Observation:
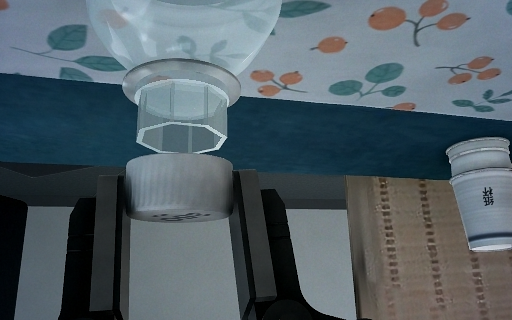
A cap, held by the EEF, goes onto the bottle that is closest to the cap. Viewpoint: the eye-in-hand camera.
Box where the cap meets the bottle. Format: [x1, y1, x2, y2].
[60, 40, 250, 230]
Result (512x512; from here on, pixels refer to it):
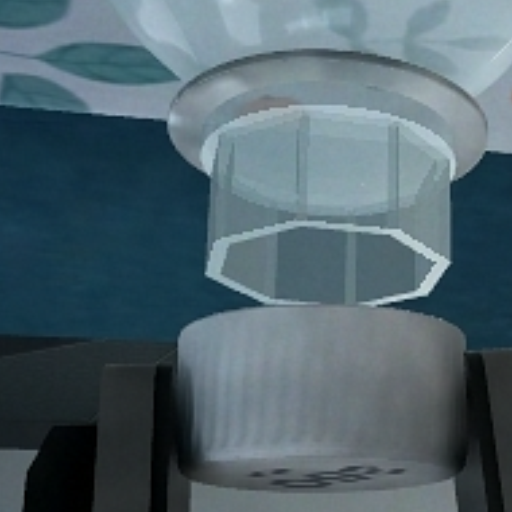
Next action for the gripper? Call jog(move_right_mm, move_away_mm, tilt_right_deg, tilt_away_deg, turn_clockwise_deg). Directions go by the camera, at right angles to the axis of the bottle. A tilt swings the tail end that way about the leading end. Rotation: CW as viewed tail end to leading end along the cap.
jog(0.1, -10.1, -1, -5, 0)
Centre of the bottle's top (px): (327, 268)
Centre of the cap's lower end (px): (324, 339)
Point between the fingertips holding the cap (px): (324, 450)
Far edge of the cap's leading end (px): (323, 368)
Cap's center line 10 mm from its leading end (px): (323, 433)
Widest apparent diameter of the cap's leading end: 286 px
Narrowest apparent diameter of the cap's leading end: 66 px
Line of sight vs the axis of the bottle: 69°
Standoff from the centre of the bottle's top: 4.0 mm
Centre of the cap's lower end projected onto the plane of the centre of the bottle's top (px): (325, 303)
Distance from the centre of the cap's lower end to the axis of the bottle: 10.1 mm
